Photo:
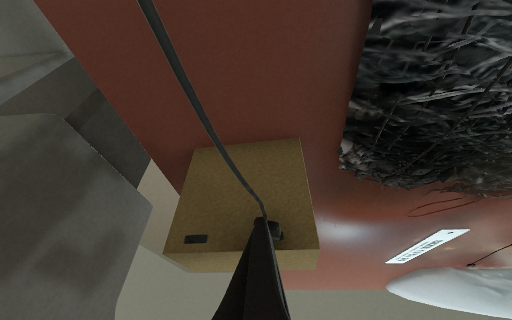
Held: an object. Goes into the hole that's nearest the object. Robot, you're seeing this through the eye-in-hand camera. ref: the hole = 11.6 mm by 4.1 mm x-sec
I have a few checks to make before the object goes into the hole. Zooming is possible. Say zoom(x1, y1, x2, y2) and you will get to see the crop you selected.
zoom(230, 160, 330, 260)
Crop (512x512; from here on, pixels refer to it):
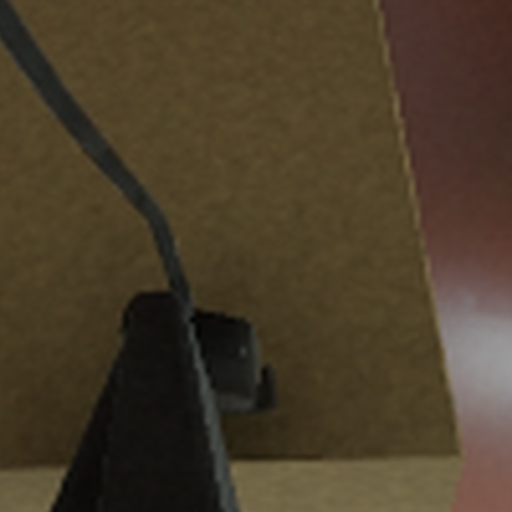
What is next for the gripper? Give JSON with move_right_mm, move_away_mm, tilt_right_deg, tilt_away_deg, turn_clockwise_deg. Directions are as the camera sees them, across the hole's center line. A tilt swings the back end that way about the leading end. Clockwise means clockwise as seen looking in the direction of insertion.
{"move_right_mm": 0.1, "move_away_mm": -0.1, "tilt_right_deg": 1, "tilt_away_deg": 0, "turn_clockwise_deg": -15}
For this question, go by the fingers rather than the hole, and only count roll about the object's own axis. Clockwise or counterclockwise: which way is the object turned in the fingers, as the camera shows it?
clockwise
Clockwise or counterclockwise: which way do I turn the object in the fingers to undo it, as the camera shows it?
counterclockwise
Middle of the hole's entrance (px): (207, 389)
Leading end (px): (200, 372)
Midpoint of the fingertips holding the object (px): (170, 342)
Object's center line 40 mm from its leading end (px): (116, 125)
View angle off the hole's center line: 20°
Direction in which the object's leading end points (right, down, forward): [0.17, 0.64, 0.75]
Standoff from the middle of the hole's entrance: 0.40 cm
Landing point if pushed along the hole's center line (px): (205, 388)
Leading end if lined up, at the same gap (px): (202, 373)
